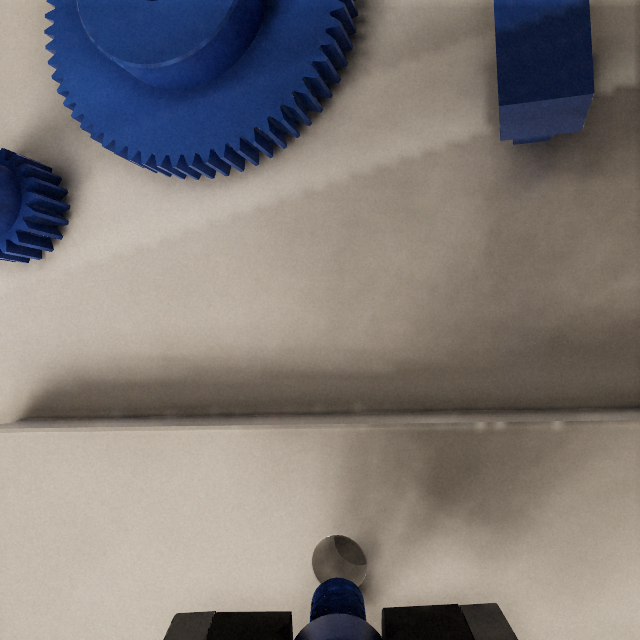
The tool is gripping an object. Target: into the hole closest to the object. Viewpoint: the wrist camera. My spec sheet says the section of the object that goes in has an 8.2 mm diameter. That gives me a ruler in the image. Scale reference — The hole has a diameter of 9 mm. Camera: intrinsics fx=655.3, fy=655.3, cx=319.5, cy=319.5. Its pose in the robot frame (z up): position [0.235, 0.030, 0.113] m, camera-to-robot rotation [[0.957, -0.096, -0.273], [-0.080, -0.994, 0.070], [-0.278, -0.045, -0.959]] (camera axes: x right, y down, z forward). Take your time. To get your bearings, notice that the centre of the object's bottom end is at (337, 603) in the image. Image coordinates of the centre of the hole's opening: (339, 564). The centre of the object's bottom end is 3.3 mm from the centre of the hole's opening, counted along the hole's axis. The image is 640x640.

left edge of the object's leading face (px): (311, 602)
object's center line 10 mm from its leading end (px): (338, 629)
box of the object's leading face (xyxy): [311, 575, 364, 630]
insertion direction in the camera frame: [0.28, 0.04, 0.96]
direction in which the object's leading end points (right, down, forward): [0.02, 0.06, 1.00]
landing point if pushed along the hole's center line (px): (342, 595)
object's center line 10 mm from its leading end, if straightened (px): (319, 629)
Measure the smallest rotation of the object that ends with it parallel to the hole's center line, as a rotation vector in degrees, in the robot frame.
[-1, -15, 0]
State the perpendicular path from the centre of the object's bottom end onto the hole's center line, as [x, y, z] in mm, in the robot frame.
[-0.2, 5.0, 0.0]
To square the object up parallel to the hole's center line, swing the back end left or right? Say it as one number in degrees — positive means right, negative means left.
-15
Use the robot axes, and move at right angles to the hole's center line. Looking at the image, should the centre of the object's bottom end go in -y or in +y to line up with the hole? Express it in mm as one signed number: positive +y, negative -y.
5.0
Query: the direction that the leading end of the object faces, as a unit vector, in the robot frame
[-0.26, 0.01, -0.97]
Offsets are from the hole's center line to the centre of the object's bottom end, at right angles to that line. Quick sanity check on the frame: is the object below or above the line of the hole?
Below
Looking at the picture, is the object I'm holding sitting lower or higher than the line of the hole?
lower
